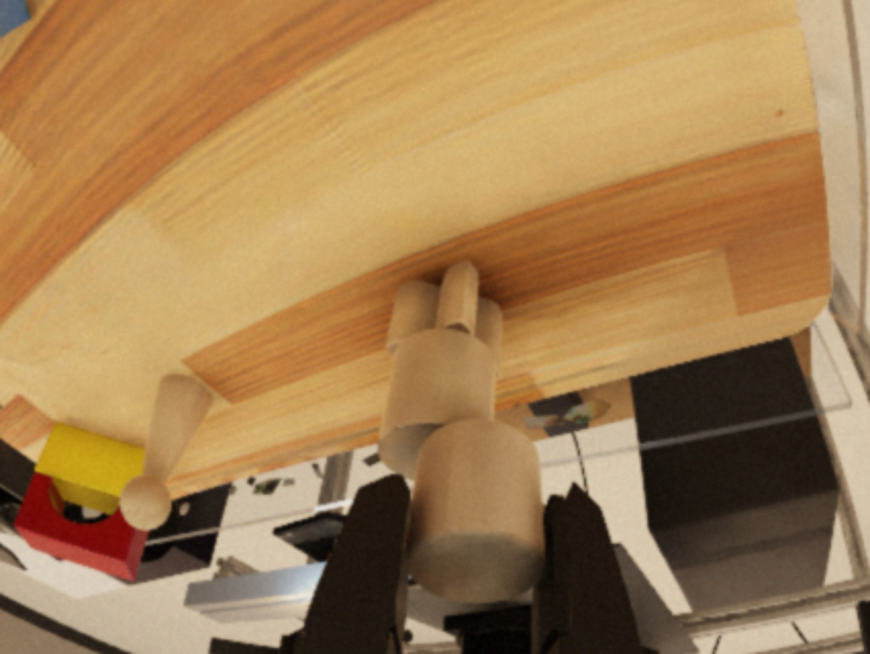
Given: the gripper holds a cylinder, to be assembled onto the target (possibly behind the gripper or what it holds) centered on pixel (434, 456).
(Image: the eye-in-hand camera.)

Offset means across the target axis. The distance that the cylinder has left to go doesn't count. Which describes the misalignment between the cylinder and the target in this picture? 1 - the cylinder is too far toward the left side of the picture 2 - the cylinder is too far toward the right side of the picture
2

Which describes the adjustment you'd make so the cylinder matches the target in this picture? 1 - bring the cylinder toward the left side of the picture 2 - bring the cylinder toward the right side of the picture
1

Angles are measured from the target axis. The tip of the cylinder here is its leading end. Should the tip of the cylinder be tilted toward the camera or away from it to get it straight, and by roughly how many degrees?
Toward the camera, 11°

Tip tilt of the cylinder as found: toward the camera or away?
As found, the tip is tilted 11° away from the camera.

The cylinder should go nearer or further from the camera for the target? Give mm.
Further, 5.3 mm.

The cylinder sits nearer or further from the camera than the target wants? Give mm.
Nearer, 5.3 mm.
